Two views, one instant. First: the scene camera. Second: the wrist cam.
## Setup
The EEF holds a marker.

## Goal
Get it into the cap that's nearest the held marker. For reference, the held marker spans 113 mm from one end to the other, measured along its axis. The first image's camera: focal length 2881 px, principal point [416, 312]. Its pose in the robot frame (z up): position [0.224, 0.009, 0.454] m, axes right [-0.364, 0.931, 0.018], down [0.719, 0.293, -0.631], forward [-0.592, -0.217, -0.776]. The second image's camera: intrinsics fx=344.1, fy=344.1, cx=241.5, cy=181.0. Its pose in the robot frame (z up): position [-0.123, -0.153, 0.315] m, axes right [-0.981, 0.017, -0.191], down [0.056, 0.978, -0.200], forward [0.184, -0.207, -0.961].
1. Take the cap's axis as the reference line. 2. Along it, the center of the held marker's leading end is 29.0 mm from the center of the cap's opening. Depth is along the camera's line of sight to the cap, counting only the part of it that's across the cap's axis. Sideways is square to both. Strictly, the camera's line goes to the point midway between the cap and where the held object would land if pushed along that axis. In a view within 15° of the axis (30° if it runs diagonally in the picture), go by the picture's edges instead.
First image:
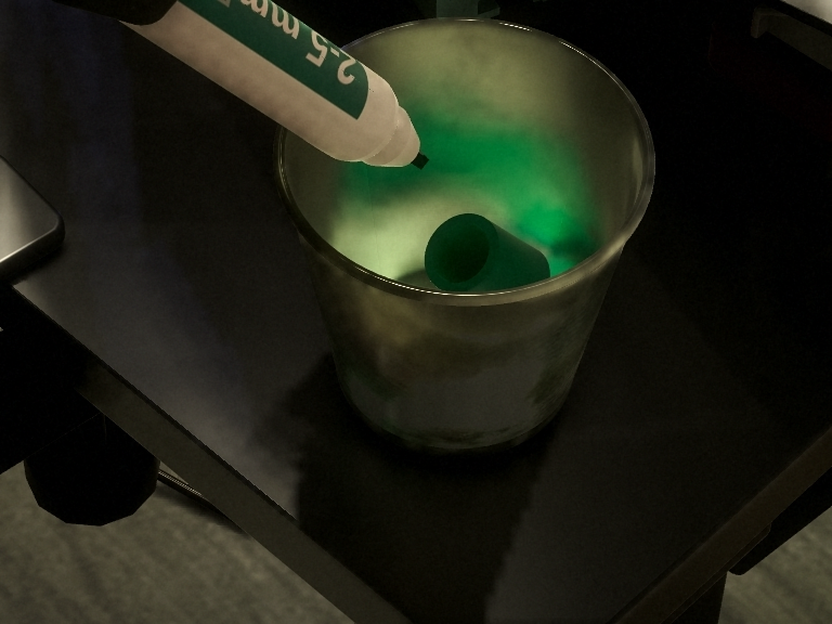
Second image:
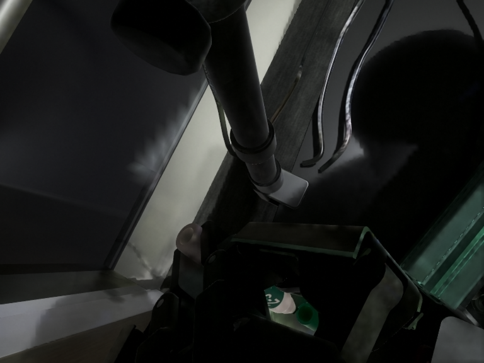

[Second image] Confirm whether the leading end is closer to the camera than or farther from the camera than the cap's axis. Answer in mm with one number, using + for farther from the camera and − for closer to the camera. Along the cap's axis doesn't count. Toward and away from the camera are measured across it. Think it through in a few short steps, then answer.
The second image: leading end at [296, 310], cap at [305, 313]
The first image: leading end at [421, 160], cap at [460, 252]
Let g be the gap along the axis, d the offset away from the second image's camera, and s the offset downward in the second image
s ≈ 1.1 mm
In the second image it looks 6.3 mm out along the axis: 0.51 g + 0.86 d = 6.3
In the first image it looks -9.7 mm across the axis (down is positive): 1.0 d = -9.7
Solving: g = 28.7 mm, d = -9.7 mm
Final answer: -9.7
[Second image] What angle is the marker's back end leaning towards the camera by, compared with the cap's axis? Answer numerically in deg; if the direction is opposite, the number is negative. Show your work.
If it were straight, the marker would be seen about 32° from end-on
It's seen about 34° from end-on
Its back end leans 34 - 32 = 2° farther from the camera, so its leading end points closer to the camera
Final answer: -2
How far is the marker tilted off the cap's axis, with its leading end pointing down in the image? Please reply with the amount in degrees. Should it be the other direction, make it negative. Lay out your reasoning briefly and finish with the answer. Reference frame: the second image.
Leading end at [296, 310]
50 mm back along its center line: [256, 282]
If it were straight, that would be at [255, 289]
The difference has a component of 5.7 px up in the image
At about 1.7 px/mm, that's 5.7 / 1.7 = 3.4 mm
Its back end leans asin(3.4 / 50) = 4° that way, so its leading end points down in the image
Final answer: 4
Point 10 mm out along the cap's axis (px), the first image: [436, 235]
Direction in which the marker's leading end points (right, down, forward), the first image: [0.54, 0.32, 0.78]
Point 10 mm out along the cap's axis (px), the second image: [299, 310]
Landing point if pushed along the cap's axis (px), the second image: [315, 320]
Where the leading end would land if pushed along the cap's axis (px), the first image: [493, 214]
